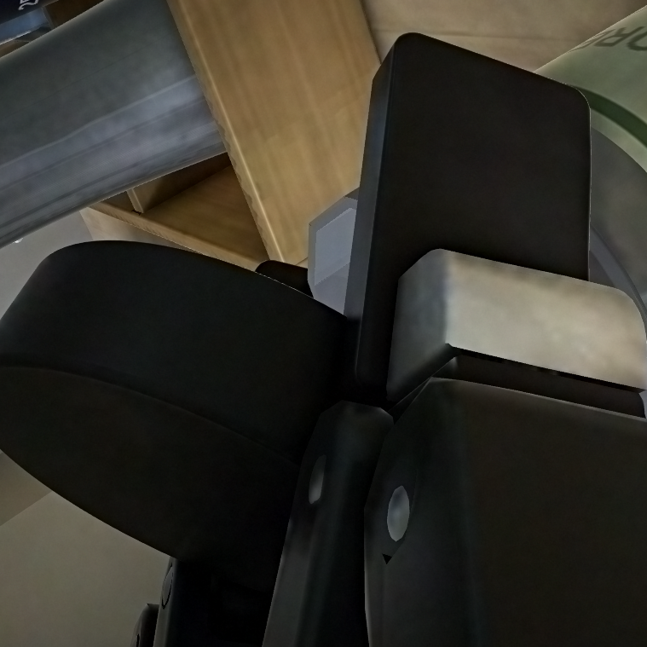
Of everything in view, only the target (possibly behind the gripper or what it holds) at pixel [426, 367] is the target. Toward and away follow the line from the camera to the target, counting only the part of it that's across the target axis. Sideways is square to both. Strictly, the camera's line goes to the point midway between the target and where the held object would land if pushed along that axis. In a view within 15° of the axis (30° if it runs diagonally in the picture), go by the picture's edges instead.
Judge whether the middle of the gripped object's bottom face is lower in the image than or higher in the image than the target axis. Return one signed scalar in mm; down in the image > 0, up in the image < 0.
-9.4

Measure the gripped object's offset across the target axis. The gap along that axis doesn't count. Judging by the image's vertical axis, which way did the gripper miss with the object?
Up

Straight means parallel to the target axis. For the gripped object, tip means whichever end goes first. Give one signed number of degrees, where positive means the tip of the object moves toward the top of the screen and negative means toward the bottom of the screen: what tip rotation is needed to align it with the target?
-26.9

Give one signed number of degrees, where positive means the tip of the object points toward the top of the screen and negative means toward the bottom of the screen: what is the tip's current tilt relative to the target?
26.9

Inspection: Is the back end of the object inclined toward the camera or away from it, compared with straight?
The back end is inclined 6.5° toward the camera.

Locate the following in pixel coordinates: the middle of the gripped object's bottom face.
x=251, y=390

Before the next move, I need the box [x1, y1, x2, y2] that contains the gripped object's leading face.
[34, 236, 475, 506]

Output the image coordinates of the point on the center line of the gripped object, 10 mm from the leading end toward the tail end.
x=209, y=473

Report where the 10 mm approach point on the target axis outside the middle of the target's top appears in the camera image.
x=362, y=416

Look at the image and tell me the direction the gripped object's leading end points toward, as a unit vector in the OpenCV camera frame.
[0.34, -0.77, 0.54]

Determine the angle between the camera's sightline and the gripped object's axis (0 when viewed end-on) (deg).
68.0

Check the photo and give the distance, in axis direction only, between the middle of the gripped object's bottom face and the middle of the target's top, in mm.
18.9

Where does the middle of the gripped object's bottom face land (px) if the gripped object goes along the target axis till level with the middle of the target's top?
x=382, y=299

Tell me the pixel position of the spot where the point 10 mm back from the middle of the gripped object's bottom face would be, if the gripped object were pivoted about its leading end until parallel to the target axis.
x=172, y=444
